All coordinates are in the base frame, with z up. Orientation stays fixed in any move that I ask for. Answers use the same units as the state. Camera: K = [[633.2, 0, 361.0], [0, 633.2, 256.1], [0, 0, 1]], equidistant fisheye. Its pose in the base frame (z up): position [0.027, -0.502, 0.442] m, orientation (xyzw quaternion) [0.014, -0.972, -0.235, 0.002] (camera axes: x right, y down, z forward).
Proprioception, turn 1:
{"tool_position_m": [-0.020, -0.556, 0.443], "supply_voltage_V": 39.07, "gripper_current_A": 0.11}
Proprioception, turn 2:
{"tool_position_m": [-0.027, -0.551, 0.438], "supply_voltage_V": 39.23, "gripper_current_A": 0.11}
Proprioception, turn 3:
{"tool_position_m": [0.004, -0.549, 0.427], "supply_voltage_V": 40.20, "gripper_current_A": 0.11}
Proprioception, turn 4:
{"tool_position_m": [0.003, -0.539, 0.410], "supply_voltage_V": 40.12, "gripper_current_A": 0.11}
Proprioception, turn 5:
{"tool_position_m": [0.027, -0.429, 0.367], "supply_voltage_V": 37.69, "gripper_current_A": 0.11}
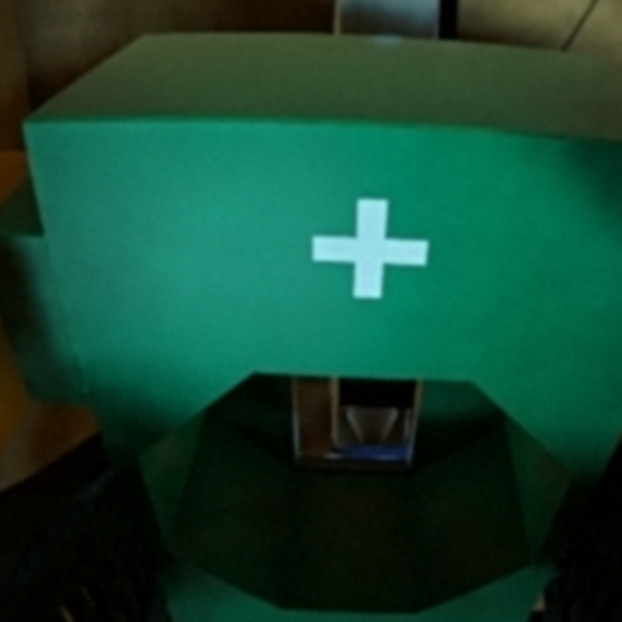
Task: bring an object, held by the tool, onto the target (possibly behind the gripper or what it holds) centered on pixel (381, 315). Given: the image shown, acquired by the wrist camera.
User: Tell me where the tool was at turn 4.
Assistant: [0.003, -0.539, 0.410]

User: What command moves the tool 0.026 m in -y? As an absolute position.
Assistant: [0.027, -0.455, 0.367]

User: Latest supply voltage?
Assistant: 37.69 V
